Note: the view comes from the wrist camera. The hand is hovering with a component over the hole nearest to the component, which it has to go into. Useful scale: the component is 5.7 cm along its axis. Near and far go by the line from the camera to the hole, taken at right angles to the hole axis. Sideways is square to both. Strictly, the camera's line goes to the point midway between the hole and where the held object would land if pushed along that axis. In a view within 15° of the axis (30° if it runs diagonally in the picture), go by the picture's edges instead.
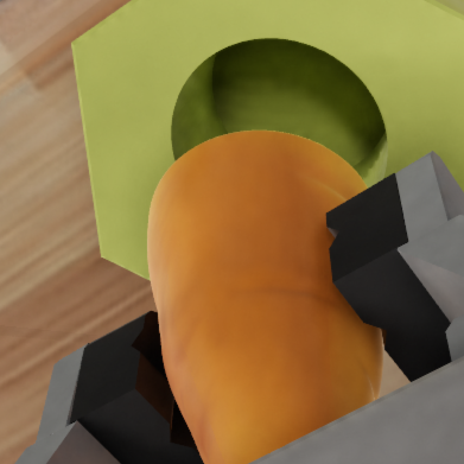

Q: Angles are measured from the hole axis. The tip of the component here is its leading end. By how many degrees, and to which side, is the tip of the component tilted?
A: 12° to the left

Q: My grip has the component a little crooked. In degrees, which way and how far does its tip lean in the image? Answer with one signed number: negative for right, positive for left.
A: 12°

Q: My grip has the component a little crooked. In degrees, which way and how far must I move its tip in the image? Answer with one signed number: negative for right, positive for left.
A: -12°

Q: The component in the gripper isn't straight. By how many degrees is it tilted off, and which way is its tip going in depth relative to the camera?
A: 9°, tip toward the camera

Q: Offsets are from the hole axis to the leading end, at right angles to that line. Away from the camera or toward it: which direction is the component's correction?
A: Toward the camera.
